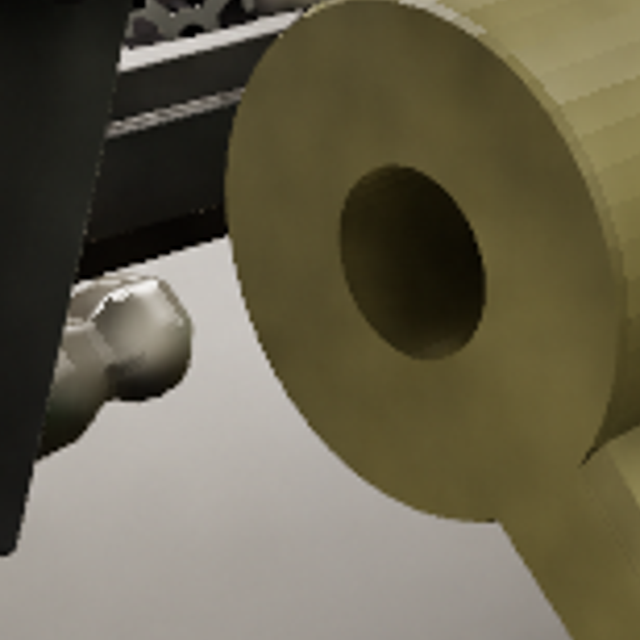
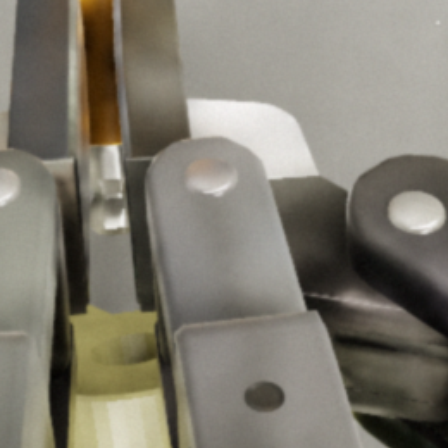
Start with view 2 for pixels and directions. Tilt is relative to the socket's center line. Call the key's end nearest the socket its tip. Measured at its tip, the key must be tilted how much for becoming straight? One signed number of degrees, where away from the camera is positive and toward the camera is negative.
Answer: +6°
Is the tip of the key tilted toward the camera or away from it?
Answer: toward
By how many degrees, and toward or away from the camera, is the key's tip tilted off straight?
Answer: 6 degrees, toward the camera.
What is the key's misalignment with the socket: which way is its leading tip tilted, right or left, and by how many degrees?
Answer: Left, 5 degrees
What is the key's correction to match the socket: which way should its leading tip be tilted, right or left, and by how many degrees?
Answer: Right, 5 degrees
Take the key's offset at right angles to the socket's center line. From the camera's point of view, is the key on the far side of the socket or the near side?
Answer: The near side
